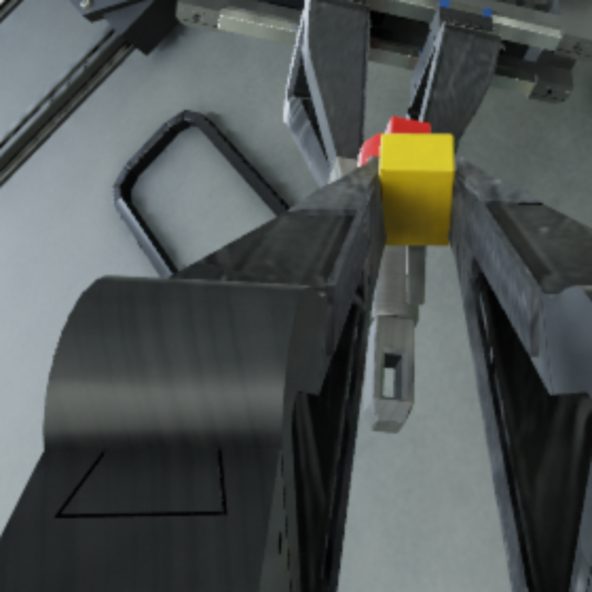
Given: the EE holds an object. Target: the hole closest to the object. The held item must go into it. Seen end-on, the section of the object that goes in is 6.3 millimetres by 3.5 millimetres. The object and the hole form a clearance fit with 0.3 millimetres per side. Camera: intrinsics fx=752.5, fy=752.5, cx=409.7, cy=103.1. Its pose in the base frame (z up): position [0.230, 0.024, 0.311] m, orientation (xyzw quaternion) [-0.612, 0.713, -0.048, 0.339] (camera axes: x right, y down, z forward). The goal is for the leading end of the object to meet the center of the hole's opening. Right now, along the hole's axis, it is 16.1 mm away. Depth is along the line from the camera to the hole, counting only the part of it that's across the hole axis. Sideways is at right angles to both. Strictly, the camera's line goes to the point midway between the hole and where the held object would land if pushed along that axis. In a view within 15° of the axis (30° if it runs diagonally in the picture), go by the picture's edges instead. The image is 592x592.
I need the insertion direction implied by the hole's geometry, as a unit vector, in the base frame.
[-0.17, 0.65, -0.74]
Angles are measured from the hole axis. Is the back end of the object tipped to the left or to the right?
left
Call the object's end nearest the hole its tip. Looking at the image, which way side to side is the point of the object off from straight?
Right
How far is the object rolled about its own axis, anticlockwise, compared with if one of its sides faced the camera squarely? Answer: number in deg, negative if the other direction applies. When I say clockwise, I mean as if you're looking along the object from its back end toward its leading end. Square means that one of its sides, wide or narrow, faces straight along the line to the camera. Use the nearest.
0
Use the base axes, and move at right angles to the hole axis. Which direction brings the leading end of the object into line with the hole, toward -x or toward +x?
-x
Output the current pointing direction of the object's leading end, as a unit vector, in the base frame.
[-0.17, 0.42, -0.89]
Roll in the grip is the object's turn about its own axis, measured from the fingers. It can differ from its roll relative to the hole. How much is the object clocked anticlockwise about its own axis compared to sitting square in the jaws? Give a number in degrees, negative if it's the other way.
-1
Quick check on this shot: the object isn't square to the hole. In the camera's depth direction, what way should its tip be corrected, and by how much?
Toward the camera, 8°
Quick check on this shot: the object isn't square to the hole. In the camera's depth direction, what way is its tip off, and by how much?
Away from the camera, 8°
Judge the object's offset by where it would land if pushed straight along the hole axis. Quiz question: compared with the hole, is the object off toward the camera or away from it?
Away from it
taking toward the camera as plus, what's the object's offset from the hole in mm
-8.5 mm
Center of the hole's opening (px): (394, 373)
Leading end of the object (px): (415, 297)
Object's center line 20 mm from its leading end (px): (416, 245)
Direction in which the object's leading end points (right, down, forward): [0.00, 0.68, 0.73]
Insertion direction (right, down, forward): [-0.27, 0.66, 0.70]
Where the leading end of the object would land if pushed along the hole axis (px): (396, 332)
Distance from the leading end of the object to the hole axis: 9.4 mm
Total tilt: 16 deg
